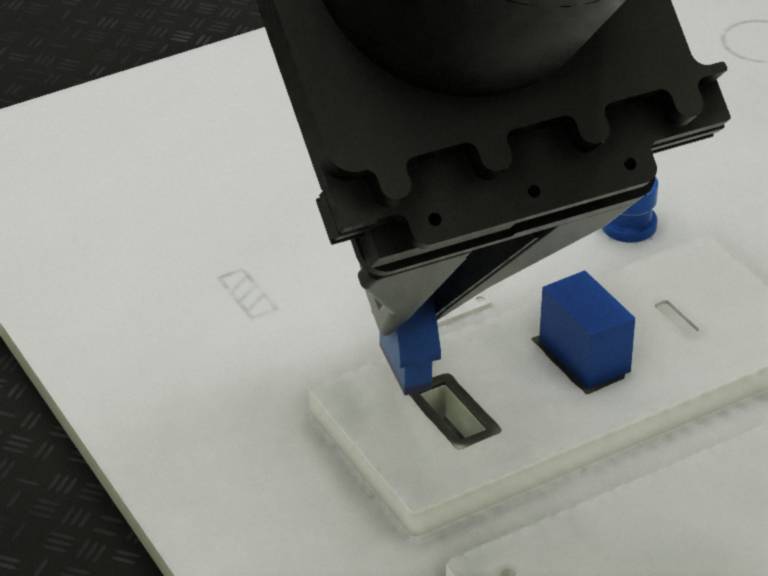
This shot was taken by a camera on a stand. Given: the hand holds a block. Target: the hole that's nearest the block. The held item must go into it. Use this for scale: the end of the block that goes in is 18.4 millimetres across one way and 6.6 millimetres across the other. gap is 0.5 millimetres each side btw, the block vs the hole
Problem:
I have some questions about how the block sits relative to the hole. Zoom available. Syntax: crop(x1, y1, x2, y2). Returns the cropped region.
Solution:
crop(250, 260, 530, 540)
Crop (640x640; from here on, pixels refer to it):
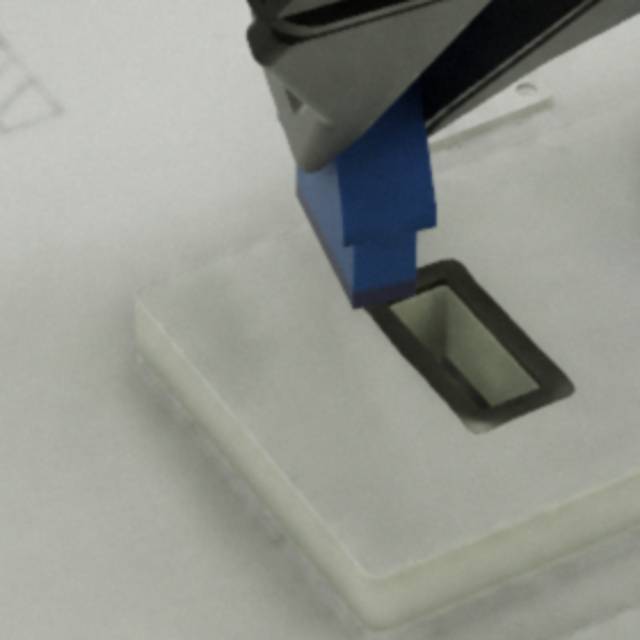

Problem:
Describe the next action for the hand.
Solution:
Roll the block 12° counterclockwise, as seen from its top. Move the block 10.8 mm right. Then push it straight in.

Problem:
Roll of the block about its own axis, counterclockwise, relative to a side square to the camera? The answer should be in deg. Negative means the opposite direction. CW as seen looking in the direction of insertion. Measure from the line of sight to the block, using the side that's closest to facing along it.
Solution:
19

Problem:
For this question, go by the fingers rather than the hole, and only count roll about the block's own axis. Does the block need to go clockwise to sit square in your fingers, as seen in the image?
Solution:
No

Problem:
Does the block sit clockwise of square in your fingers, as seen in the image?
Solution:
Yes
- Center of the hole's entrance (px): (463, 342)
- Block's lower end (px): (355, 245)
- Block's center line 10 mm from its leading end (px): (355, 168)
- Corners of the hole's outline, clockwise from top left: (383, 301), (446, 276), (545, 385), (481, 411)
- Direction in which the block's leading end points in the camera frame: [0.00, 0.78, 0.62]
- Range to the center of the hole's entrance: 50.6 cm
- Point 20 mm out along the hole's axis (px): (463, 191)
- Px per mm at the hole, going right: 9.9
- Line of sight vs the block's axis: 49°
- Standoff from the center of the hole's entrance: 13.3 mm
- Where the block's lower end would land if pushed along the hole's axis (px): (356, 344)
